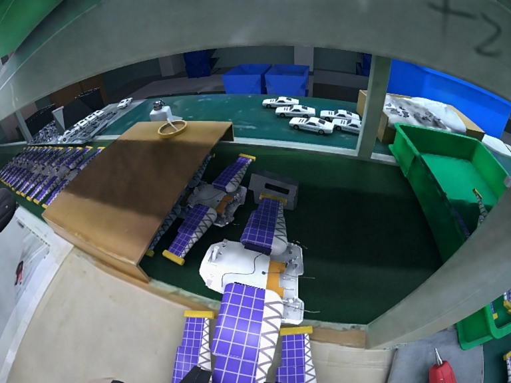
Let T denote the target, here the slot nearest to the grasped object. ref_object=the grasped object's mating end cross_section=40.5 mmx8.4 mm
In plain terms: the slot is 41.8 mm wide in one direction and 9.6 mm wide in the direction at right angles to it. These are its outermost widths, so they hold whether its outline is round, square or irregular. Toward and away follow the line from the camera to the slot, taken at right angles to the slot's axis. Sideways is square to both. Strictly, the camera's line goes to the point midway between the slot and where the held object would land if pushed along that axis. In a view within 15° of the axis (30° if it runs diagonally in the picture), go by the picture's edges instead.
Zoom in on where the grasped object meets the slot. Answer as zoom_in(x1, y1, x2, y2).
zoom_in(220, 150, 330, 260)
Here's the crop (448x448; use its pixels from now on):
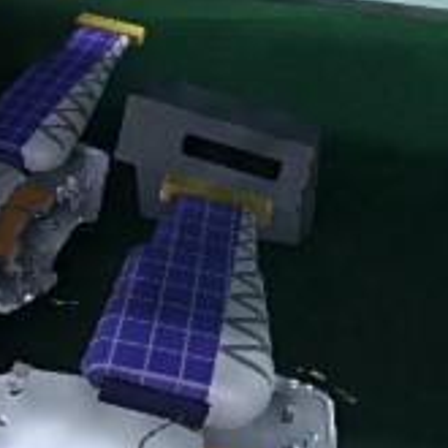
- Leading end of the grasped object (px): (217, 193)
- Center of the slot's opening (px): (231, 157)
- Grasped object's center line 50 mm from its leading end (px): (206, 264)
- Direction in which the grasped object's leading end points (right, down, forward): [0.14, -0.44, 0.89]
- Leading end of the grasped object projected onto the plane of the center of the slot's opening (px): (231, 161)

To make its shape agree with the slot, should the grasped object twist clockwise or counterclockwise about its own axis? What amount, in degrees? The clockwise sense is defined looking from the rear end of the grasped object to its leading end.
Counterclockwise, 1 deg

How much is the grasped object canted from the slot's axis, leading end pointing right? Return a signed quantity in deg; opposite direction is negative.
-7

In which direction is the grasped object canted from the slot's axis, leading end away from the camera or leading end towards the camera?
Towards

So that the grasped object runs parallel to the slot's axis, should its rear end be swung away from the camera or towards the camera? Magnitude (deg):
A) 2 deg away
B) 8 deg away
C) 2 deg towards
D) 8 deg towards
C
